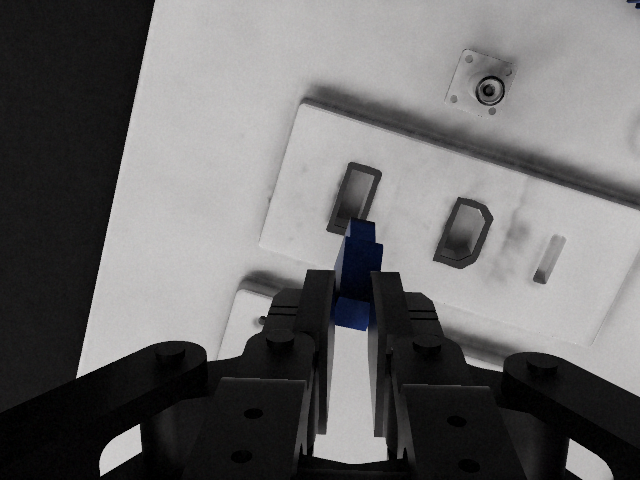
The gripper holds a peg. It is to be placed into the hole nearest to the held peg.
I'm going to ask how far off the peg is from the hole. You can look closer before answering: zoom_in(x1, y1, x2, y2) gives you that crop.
zoom_in(270, 120, 510, 360)
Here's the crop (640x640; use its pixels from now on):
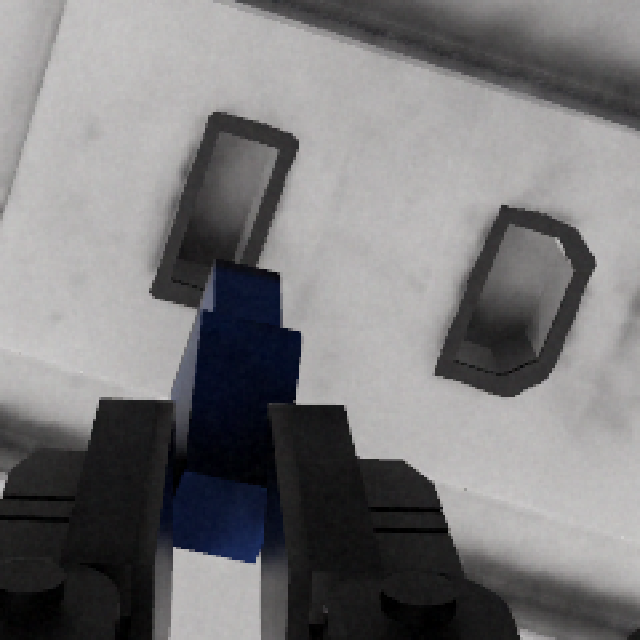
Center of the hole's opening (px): [224, 215]
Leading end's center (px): [223, 335]
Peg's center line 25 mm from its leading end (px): [220, 511]
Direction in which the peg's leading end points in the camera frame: [0.05, -0.63, 0.78]
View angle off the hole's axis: 16°
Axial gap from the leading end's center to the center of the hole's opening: 33 mm
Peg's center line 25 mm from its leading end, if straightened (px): [224, 432]
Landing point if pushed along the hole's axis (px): [222, 240]
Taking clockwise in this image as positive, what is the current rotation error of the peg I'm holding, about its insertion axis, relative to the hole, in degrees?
-3°
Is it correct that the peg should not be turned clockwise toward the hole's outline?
No
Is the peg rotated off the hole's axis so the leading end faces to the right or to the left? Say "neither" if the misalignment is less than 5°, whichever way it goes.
neither
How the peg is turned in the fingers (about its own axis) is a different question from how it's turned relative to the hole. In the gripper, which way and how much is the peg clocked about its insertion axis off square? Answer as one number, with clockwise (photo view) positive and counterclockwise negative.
14°
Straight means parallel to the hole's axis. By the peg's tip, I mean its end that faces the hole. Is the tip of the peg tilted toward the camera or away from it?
toward
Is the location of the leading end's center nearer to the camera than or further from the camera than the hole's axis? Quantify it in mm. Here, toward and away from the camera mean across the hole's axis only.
Further, 3 mm
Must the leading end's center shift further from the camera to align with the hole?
No
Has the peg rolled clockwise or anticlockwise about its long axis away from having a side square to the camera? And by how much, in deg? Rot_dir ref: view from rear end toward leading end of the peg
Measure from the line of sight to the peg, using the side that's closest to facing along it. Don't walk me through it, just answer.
Clockwise, 14°
